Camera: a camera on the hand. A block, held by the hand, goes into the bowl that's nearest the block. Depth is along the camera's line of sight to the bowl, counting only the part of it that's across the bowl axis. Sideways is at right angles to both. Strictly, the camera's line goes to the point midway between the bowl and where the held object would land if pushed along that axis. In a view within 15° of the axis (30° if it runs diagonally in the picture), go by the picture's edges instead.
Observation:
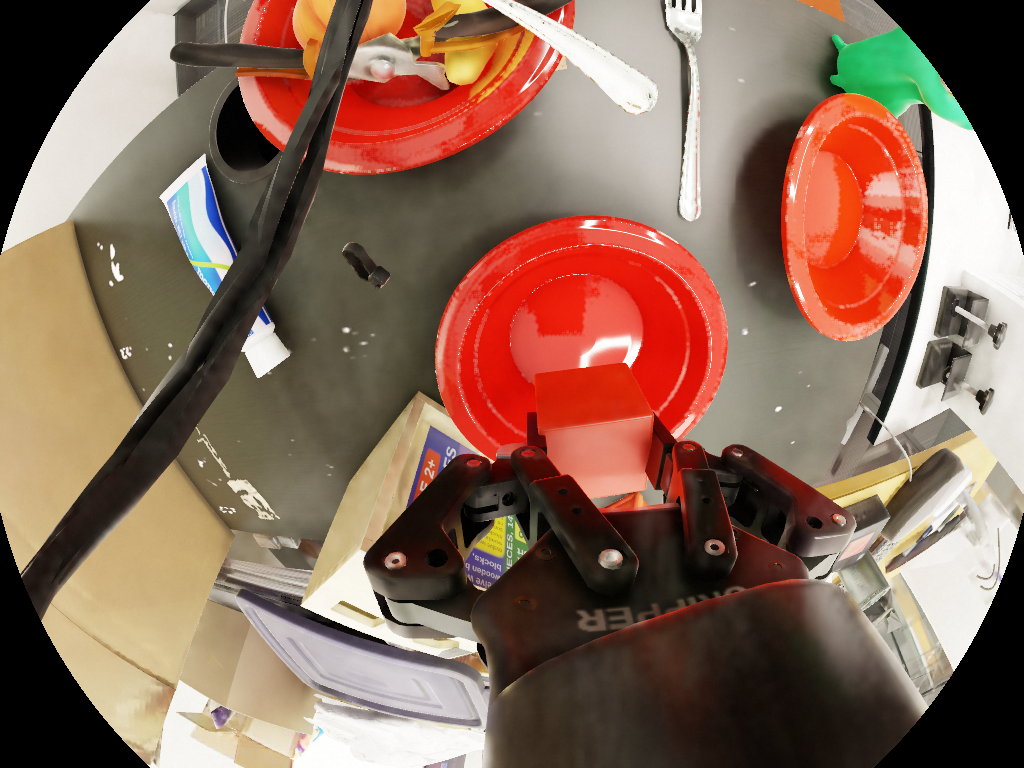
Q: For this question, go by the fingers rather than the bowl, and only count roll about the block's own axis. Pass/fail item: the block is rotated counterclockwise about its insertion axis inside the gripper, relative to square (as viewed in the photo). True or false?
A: True
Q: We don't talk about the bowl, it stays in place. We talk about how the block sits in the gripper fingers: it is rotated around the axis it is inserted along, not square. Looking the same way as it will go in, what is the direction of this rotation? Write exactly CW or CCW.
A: CCW
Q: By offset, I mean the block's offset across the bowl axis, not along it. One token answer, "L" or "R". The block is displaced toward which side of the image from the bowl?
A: L
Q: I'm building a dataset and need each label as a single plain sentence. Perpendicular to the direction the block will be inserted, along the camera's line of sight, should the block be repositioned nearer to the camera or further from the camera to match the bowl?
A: It should be repositioned nearer to the camera.
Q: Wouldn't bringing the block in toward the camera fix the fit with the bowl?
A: Yes
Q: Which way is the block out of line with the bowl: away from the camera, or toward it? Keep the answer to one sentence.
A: It is out of line away from the camera.
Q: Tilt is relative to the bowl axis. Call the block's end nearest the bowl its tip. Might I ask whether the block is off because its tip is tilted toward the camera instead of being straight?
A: No
